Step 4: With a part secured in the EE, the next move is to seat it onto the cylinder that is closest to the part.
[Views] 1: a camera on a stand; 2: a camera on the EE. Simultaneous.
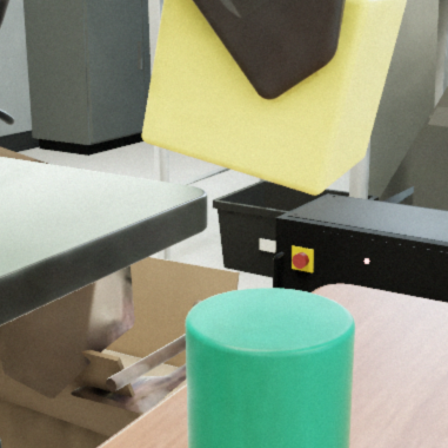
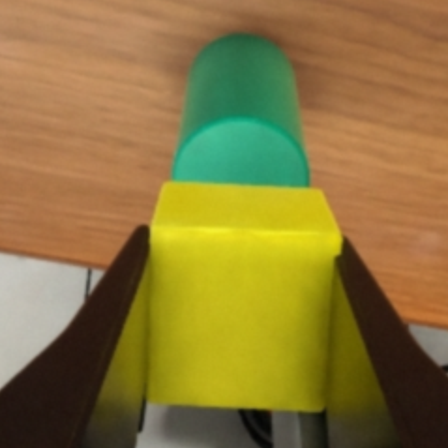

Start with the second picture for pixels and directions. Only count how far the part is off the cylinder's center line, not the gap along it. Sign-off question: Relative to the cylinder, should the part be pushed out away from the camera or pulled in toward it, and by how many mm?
In toward the camera, 2.4 mm
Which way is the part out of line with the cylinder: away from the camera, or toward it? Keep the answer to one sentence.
It is out of line away from the camera.
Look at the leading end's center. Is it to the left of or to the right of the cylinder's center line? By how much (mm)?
0.2 mm left
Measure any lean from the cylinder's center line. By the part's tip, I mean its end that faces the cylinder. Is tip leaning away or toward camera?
away
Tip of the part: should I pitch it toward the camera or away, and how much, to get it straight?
Toward, 12°
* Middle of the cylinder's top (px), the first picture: [269, 315]
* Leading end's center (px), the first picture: [257, 152]
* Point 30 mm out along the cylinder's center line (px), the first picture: [271, 145]
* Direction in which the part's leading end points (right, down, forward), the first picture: [-0.18, 0.92, 0.34]
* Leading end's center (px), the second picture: [238, 262]
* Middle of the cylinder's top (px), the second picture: [240, 182]
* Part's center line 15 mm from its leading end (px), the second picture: [238, 292]
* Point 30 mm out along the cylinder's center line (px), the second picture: [239, 255]
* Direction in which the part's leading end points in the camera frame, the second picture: [0.00, -0.30, 0.95]
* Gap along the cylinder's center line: 28.7 mm
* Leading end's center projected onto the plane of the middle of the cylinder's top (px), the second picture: [239, 192]
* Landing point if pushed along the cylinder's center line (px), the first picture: [257, 313]
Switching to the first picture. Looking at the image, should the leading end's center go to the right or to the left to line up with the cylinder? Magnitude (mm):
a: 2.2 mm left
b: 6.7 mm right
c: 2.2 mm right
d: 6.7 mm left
c
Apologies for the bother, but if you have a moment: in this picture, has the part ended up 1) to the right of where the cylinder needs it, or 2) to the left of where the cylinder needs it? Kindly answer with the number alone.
2
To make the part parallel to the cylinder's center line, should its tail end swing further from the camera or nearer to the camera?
Further
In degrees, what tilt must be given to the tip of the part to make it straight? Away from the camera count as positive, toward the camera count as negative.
-4°
